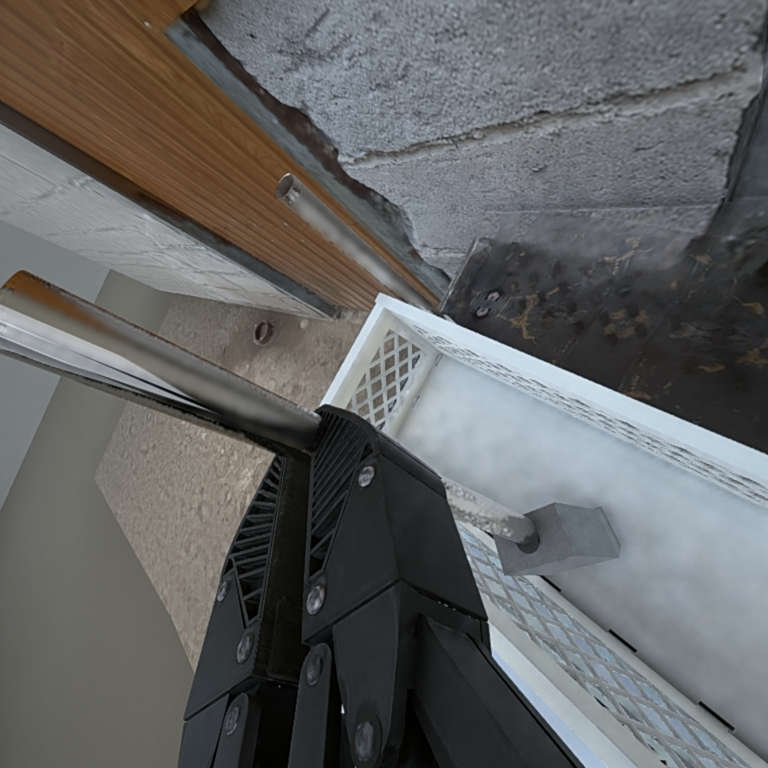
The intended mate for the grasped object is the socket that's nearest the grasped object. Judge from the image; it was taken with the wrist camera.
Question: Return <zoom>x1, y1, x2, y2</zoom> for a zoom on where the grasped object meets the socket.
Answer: <zoom>420, 470, 540, 590</zoom>
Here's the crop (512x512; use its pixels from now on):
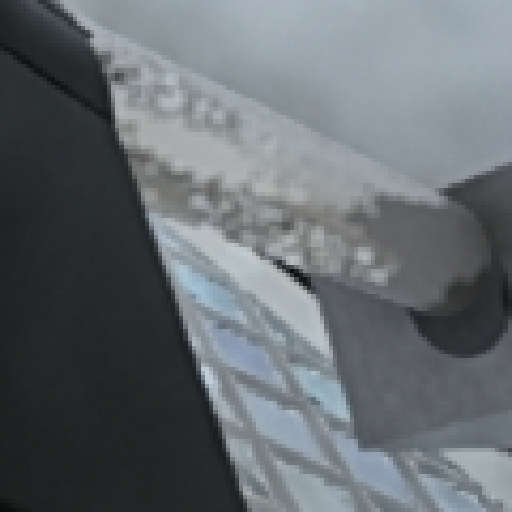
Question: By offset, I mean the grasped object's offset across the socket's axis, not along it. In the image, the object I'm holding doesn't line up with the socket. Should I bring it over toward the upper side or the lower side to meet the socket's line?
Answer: lower
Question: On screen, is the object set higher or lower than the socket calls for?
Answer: higher
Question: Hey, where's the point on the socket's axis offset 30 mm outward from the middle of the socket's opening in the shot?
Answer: [316, 280]
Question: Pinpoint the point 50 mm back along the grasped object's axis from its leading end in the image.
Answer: [262, 180]
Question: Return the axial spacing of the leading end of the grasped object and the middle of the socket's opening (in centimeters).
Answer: 0.3 cm
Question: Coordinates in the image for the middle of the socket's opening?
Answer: [455, 291]
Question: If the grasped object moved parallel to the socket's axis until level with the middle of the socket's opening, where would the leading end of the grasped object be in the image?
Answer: [446, 255]
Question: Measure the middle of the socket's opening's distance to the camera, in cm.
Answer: 24.3 cm
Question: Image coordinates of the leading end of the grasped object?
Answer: [433, 253]
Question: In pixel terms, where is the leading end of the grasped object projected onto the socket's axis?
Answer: [442, 290]
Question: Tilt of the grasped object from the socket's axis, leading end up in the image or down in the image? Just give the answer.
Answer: down
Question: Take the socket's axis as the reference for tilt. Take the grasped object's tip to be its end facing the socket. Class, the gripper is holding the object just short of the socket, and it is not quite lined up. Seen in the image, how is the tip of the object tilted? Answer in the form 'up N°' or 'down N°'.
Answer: down 7°
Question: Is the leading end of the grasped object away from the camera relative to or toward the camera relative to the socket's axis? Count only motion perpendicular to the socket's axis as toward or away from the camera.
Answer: away
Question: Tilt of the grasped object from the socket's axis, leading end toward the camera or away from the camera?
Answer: away
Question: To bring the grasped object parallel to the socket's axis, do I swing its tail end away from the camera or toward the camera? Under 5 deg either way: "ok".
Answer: away
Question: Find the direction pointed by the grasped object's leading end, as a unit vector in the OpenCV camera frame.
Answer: [0.65, 0.43, 0.63]
